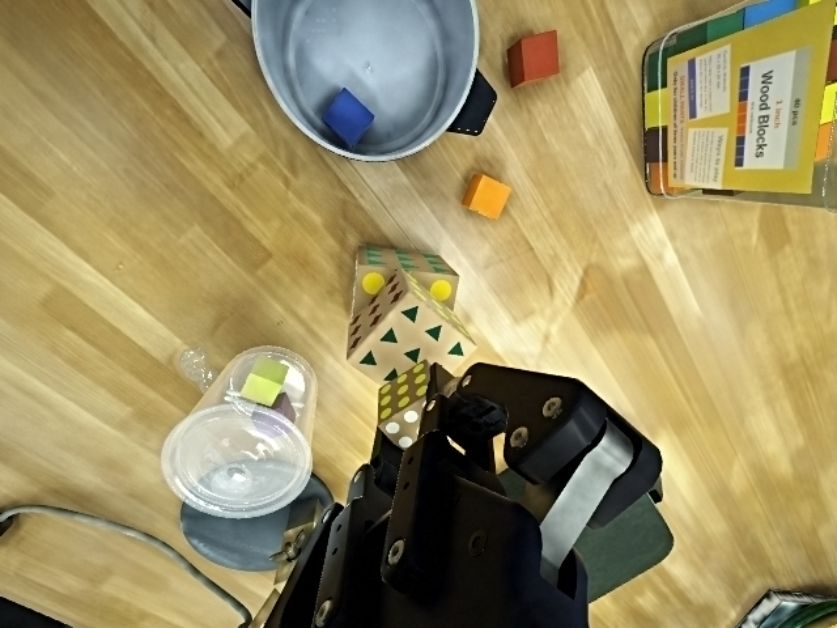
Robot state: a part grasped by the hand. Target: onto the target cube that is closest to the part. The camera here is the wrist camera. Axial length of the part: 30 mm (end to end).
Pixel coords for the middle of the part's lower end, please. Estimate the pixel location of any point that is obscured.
[418, 393]
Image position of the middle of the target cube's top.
[413, 354]
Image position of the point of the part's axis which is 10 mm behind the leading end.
[419, 404]
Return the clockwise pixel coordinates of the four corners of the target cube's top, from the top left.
[410, 290], [478, 347], [416, 411], [345, 362]
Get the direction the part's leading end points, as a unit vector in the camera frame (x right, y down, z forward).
[-0.08, -0.37, 0.93]
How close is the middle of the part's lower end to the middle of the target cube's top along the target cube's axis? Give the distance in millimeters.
21.7 mm
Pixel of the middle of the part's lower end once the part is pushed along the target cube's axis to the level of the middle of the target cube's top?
[412, 372]
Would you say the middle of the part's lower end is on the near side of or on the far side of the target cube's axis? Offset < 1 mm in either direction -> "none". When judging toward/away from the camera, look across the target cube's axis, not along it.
far side
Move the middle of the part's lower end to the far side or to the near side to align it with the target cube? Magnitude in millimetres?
10.7 mm to the near side
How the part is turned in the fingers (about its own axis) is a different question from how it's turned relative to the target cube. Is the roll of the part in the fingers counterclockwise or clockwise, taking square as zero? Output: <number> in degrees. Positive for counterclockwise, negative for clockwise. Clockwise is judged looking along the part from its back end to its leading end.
-14
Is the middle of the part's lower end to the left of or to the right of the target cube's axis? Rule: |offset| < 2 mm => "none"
left
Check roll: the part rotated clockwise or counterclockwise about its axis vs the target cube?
clockwise
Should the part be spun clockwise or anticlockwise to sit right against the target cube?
anticlockwise
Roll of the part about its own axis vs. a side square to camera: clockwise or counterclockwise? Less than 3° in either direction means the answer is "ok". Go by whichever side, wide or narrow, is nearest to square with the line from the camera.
counterclockwise
